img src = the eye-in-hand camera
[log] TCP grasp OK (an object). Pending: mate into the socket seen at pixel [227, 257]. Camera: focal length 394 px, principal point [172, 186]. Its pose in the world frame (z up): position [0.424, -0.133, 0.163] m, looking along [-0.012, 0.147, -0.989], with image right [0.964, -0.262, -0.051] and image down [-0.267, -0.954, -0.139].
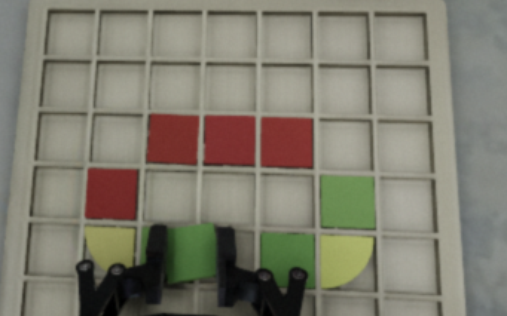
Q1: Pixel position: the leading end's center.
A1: [191, 253]
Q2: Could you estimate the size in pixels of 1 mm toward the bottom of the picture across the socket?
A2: 2.1
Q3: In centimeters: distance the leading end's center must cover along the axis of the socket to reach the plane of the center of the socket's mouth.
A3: Hard to tell when looking along the axis: about 0.10 to 2.20 cm. A side view would help.
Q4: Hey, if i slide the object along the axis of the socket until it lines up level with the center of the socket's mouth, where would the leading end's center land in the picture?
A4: [191, 253]
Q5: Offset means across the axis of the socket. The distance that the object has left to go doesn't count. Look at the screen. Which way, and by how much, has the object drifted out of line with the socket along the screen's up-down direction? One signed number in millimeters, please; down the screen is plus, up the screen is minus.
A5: -2.1 mm
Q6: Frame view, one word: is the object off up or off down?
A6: up
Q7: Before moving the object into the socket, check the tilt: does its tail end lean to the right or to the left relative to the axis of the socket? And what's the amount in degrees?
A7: Can't tell exactly from this view: somewhere between 38° left and 8° right. A closer look or another angle would help.
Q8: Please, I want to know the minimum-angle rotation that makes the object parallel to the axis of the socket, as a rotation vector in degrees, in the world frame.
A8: [18, -4, 0]
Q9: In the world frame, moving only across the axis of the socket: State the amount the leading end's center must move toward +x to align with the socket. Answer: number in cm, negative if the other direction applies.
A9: 1.65
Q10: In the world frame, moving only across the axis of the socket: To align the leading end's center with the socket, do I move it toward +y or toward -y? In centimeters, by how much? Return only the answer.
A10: 0.66 cm -y
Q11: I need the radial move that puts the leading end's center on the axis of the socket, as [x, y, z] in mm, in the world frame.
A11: [16.5, -6.6, 0.0]
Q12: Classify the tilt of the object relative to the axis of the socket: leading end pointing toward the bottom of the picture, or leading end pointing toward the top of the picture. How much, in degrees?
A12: Hard to tell from this view: probably between 11° down and 56° down. I'd look again from closer, or from another side.
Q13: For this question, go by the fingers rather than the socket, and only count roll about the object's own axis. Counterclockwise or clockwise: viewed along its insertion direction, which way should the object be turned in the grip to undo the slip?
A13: It should be turned clockwise in the grip.
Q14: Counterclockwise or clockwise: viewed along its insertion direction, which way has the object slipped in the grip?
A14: It has slipped counterclockwise in the grip.
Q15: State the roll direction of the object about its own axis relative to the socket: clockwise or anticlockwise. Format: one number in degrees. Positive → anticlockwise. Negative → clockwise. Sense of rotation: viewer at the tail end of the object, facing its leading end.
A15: 11
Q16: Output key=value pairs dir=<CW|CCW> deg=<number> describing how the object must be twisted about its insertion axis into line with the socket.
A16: dir=CW deg=11
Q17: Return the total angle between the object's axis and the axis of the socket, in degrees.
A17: 18
